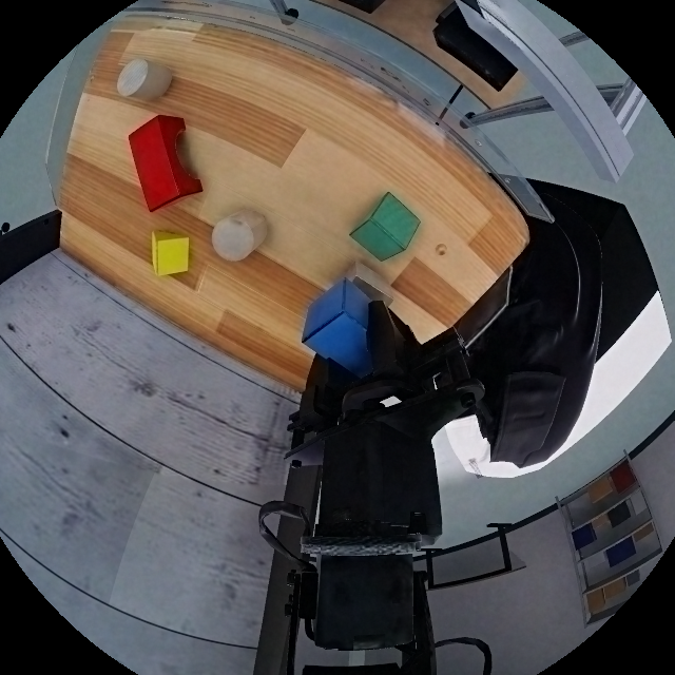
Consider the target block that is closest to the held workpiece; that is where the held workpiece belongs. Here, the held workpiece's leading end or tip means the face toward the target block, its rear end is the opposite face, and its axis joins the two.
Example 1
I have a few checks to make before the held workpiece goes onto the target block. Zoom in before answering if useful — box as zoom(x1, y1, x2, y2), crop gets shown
zoom(290, 220, 440, 370)
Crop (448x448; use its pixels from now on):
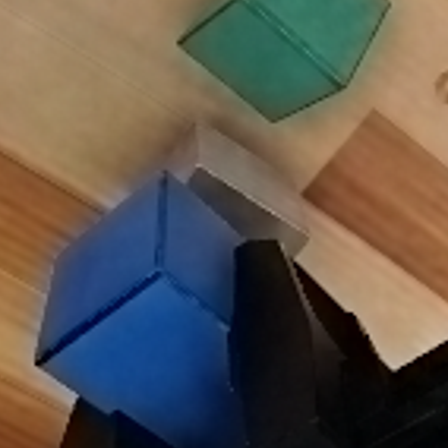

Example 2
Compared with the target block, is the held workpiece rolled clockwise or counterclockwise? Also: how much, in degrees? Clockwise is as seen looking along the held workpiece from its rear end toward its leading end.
clockwise, 13 deg

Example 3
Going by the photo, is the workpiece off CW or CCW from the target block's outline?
It's off 13° CW.

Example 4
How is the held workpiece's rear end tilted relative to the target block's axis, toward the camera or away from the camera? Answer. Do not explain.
away

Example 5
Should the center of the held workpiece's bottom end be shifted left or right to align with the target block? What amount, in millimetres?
0 mm
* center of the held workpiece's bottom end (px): [219, 306]
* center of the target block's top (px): [215, 253]
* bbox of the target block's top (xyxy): [118, 162, 315, 335]
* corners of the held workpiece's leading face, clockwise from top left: [52, 255], [164, 164], [366, 352], [259, 414]
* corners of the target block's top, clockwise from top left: [196, 162], [315, 238], [232, 335], [118, 269]
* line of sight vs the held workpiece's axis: 41 deg
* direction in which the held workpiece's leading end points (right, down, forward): [0.04, -0.70, 0.71]
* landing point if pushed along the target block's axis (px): [216, 260]
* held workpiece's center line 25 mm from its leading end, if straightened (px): [222, 385]
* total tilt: 9 deg
